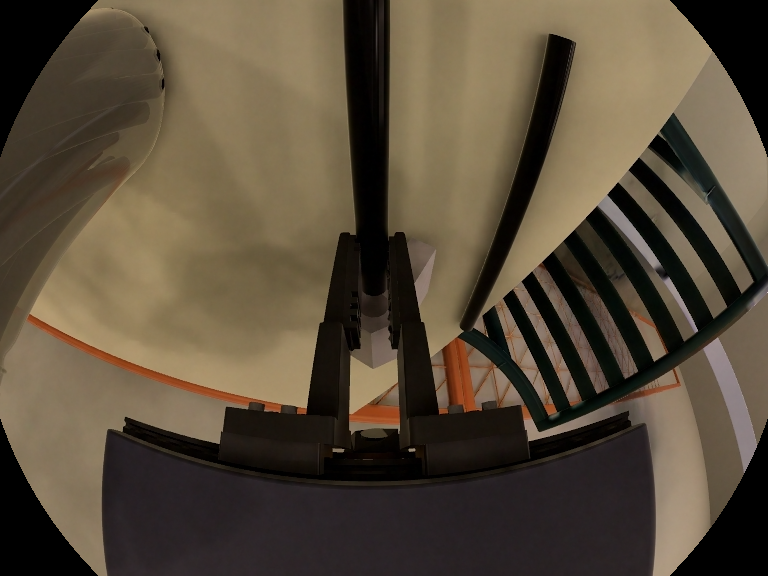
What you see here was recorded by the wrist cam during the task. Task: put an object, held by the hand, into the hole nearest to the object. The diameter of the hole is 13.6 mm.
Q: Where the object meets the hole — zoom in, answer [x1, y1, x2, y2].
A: [300, 200, 440, 340]
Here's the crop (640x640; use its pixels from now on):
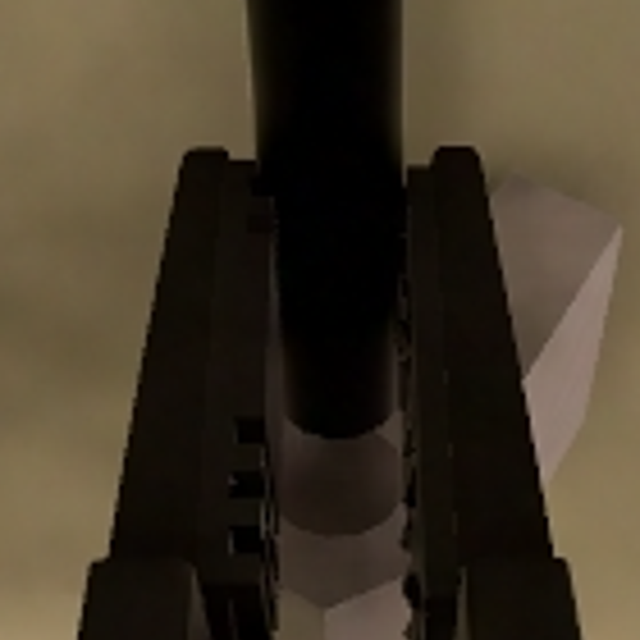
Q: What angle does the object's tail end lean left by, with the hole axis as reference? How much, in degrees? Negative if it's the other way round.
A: 1
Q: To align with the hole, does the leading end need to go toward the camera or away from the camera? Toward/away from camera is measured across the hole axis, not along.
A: toward
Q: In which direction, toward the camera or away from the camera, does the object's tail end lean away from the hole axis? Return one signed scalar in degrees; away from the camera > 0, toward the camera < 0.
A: 2
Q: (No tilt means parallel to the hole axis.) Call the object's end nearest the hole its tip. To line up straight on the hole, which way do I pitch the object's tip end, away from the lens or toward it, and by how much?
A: Away from the lens, 2°
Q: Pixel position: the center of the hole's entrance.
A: [336, 478]
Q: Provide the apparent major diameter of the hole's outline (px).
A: 140 px
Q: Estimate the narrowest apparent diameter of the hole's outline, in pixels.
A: 114 px
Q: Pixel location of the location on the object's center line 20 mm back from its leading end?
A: [332, 228]
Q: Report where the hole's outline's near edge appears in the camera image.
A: [337, 538]
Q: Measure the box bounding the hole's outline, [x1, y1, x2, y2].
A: [266, 422, 406, 537]
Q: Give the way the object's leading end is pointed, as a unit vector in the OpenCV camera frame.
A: [0.00, 0.65, 0.76]
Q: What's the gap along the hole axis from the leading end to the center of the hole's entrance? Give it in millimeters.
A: 7.9 mm
